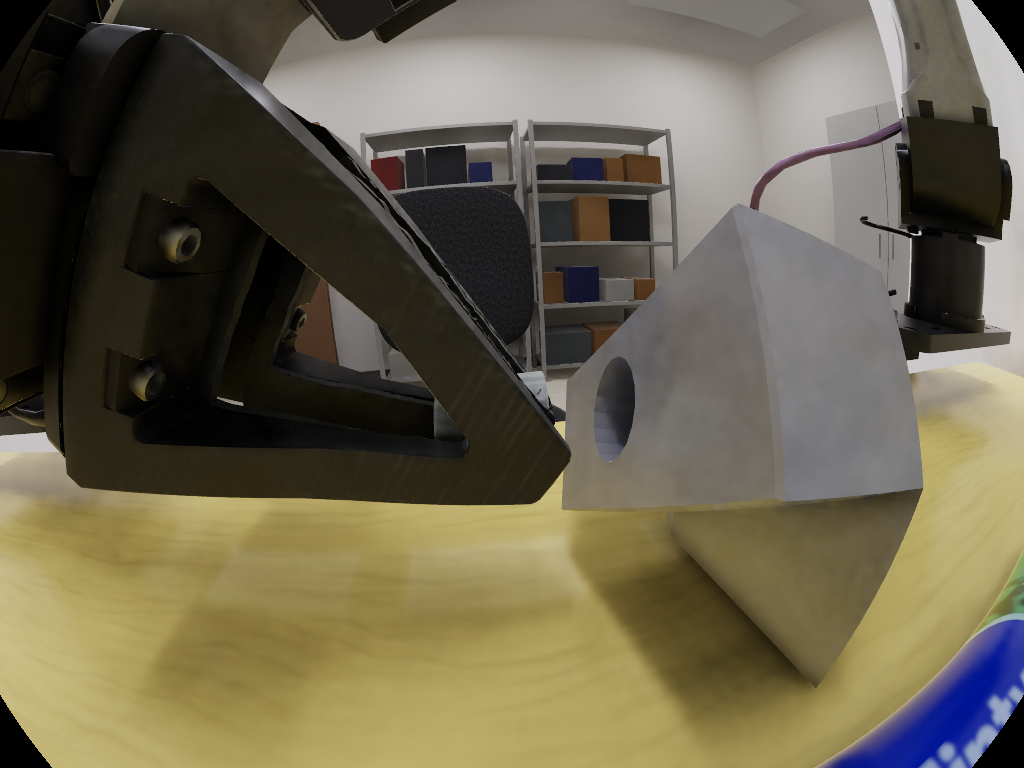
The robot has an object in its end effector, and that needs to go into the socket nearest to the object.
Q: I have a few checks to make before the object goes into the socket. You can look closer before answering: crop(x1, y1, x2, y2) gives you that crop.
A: crop(330, 210, 700, 580)
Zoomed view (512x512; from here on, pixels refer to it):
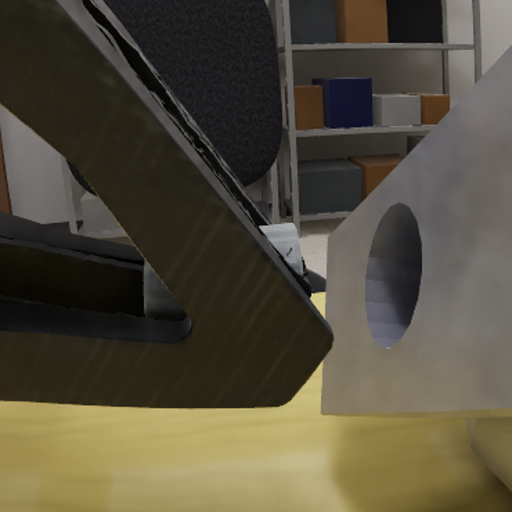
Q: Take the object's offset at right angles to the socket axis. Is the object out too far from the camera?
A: No
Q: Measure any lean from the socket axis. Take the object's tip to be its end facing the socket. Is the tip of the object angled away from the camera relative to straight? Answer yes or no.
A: no
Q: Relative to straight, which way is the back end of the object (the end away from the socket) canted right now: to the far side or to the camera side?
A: Far side
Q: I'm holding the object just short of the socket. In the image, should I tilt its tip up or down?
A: Down
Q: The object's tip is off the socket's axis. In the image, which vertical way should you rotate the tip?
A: Down
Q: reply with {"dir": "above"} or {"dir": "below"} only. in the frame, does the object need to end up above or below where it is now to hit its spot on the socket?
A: {"dir": "above"}
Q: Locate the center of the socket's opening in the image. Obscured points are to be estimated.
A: (390, 275)
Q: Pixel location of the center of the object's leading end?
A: (297, 289)
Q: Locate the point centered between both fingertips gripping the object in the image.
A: (284, 322)
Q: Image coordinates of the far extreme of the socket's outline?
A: (365, 274)
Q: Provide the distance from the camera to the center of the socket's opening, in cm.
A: 8.2 cm
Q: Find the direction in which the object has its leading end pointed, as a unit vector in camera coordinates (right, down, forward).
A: [1.00, -0.04, 0.03]
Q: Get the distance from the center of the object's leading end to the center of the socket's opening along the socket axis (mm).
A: 13.8
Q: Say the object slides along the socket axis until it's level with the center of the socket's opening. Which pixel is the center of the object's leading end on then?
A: (394, 298)
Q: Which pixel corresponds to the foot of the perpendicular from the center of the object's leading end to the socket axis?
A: (296, 265)
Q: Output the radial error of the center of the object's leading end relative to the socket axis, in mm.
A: 4.0
